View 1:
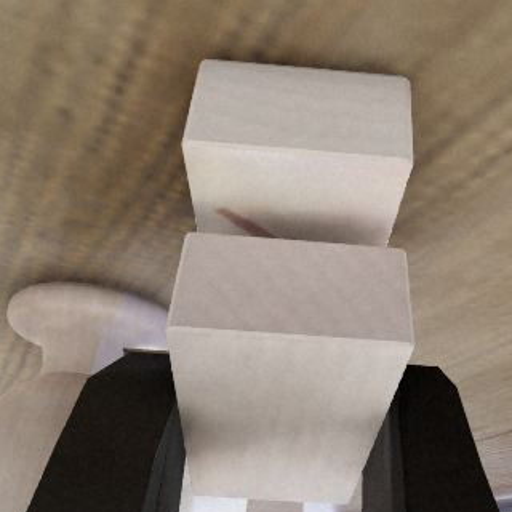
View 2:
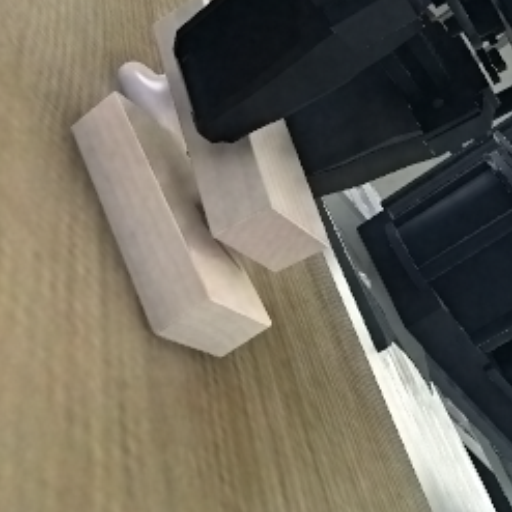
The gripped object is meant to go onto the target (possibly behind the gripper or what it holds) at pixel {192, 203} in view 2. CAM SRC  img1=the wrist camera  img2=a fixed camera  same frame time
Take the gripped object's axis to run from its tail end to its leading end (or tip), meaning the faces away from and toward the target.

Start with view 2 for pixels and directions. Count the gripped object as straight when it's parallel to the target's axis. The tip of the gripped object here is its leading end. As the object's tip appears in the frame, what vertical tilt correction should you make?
Tip tilted down
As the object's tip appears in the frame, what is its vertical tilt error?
Tip tilted up
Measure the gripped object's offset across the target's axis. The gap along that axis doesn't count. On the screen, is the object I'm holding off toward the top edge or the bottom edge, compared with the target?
top
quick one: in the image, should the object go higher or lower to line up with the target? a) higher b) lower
b
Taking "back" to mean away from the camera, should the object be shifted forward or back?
forward
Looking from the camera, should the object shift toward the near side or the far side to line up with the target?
Near side
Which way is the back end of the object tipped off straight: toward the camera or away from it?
The back end is tipped toward the camera.
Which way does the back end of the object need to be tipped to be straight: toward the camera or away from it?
The back end needs to be tipped away from the camera.
